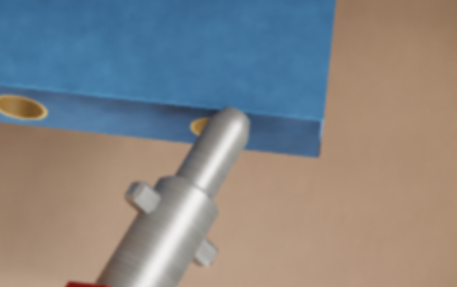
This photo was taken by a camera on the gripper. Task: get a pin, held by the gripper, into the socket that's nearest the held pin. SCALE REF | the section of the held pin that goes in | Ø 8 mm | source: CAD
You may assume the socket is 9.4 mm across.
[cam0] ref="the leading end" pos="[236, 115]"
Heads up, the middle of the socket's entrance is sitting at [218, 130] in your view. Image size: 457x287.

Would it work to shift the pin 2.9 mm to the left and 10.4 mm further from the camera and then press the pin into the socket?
No. Tilt the pin's rear end 20° to the right and 3° further from the camera, pivoting on its leading end. Then make that move, and push it straight in.
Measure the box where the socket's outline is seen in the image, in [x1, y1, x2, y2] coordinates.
[194, 119, 243, 140]
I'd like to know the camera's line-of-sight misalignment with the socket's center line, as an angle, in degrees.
67
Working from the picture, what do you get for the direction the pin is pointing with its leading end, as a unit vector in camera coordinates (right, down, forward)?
[0.46, -0.74, 0.49]
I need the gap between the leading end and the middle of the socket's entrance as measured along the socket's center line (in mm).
1.1
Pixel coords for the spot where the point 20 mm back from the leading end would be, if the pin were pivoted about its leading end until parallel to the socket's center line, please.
[221, 220]
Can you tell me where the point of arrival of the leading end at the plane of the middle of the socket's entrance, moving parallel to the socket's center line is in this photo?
[237, 109]
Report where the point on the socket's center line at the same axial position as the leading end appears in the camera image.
[217, 135]
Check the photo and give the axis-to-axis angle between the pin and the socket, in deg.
21
